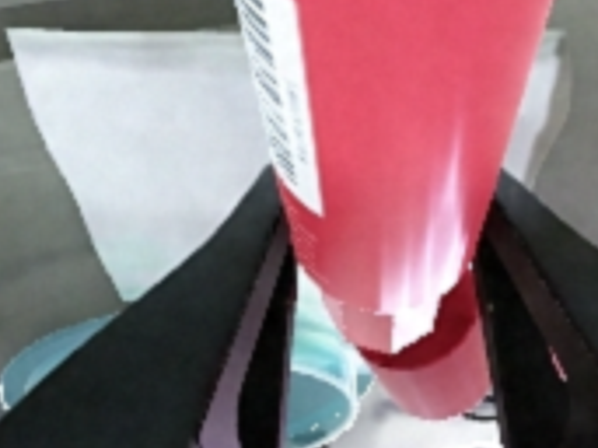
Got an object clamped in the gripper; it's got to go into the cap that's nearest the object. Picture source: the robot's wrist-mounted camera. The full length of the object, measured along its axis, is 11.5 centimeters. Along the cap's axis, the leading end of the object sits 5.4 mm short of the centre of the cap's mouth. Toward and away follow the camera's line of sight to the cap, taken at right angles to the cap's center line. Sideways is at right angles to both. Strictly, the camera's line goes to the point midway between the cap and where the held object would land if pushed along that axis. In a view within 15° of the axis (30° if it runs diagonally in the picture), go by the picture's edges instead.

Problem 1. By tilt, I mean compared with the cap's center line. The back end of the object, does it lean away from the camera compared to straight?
No

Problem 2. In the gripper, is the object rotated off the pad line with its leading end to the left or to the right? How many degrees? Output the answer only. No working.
0 degrees

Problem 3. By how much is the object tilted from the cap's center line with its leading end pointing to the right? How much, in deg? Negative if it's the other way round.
-11

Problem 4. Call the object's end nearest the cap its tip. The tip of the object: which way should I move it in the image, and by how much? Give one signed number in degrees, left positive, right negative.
-11°
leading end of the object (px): x=382, y=295
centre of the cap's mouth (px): x=410, y=302
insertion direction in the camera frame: [0.21, 0.62, 0.75]
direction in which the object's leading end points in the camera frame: [-0.06, 0.54, 0.84]
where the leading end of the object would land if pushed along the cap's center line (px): x=388, y=305
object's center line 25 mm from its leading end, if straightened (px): x=352, y=238
